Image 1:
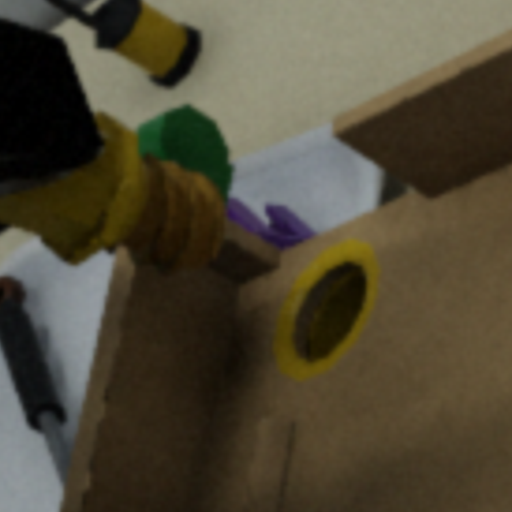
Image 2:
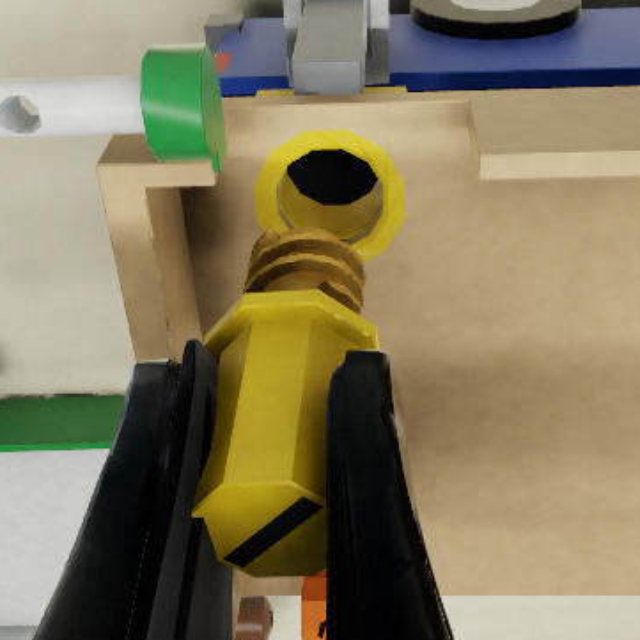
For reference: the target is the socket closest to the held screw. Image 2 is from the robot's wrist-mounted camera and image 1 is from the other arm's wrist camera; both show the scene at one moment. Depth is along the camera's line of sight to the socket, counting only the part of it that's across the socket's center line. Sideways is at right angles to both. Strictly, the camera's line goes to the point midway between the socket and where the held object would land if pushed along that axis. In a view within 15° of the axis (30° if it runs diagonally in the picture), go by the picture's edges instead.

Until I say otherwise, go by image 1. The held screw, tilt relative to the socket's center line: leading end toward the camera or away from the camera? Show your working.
If it were straight, the held screw would be seen about 62° from end-on
It's seen about 59° from end-on
Its back end leans 62 - 59 = 3° toward the camera, so its leading end points away from the camera
Answer: Away
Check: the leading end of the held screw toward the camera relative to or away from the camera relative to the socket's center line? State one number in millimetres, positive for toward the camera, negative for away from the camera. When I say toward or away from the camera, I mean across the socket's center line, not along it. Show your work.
Image 1: leading end at [202, 231], socket at [325, 309]
Image 2: leading end at [308, 262], socket at [329, 203]
Let g be the gap along the axis, d the offset away from image 1's camera, and s the offset downward in image 1
s ≈ -0.8 mm
In image 1 it looks 24.3 mm out along the axis: 0.86 g + 0.52 d = 24.3
In image 2 it looks -2.4 mm across the axis (right is positive): -0.89 d - 0.46 s = -2.4
Solving: g = 26.4 mm, d = 3.1 mm
Answer: -3.1
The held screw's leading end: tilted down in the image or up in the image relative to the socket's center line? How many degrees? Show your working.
Leading end at [202, 231]
20 mm back along its center line: [102, 193]
If it were straight, that would be at [107, 175]
The difference has a component of 17.8 px down in the image
At about 6.07 px/mm, that's 17.8 / 6.07 = 2.9 mm
Its back end leans asin(2.9 / 20) = 8° that way, so its leading end points up in the image
Answer: Up, 8°
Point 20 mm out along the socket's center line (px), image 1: [237, 258]
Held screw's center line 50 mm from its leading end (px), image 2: [273, 519]
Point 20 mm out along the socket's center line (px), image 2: [324, 256]
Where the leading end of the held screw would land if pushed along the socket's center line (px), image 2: [317, 190]
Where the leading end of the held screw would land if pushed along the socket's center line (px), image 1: [319, 300]
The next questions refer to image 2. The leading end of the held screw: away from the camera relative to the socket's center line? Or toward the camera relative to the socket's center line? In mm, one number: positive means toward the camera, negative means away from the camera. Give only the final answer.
2.2
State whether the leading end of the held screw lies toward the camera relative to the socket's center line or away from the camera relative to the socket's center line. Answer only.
Toward
